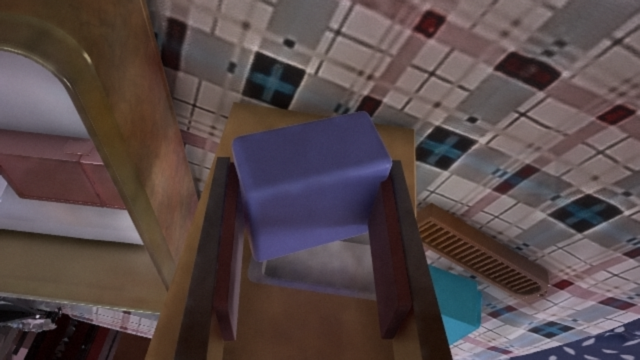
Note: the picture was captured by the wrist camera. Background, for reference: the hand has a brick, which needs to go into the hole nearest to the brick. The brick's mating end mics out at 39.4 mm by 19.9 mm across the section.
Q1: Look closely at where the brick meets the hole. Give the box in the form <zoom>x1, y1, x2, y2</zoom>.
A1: <zoom>50, 20, 370, 340</zoom>
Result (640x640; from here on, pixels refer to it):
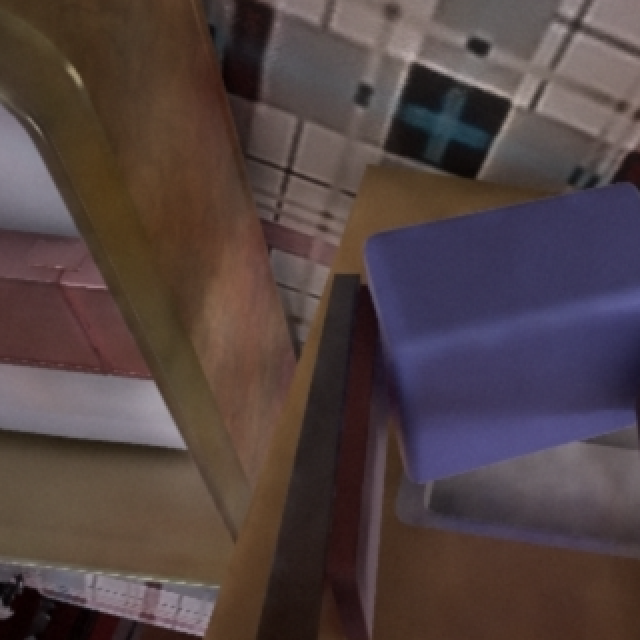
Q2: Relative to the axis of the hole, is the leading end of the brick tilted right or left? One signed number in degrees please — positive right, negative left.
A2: 0
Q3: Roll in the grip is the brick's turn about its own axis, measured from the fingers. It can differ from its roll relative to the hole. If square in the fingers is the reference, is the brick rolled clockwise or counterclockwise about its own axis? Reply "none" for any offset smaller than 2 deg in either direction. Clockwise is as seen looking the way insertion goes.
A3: counterclockwise
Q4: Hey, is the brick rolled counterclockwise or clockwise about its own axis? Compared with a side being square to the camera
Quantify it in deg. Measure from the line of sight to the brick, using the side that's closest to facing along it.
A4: counterclockwise, 23 deg
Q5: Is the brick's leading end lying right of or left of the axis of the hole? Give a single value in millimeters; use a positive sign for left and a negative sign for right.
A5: 9.4
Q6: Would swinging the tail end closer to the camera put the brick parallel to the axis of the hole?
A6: no
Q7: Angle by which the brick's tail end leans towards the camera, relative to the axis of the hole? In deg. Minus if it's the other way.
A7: 3
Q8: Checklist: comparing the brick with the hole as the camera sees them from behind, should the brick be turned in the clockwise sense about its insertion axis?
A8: Yes
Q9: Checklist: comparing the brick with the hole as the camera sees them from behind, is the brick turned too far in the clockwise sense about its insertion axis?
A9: No
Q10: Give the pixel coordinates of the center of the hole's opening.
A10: (556, 467)
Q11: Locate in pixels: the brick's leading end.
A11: (511, 406)
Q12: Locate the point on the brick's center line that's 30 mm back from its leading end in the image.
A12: (522, 301)
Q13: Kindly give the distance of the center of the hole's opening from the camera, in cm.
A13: 16.7 cm
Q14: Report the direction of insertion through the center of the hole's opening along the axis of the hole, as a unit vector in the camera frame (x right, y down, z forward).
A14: [-0.09, 0.61, 0.79]
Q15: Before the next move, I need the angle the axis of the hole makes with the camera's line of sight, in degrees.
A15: 29 deg
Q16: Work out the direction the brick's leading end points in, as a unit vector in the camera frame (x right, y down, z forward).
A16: [-0.07, 0.56, 0.82]
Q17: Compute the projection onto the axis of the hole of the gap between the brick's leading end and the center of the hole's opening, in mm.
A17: 18.1 mm
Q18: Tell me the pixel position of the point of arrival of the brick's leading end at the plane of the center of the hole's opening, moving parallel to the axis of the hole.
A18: (505, 459)
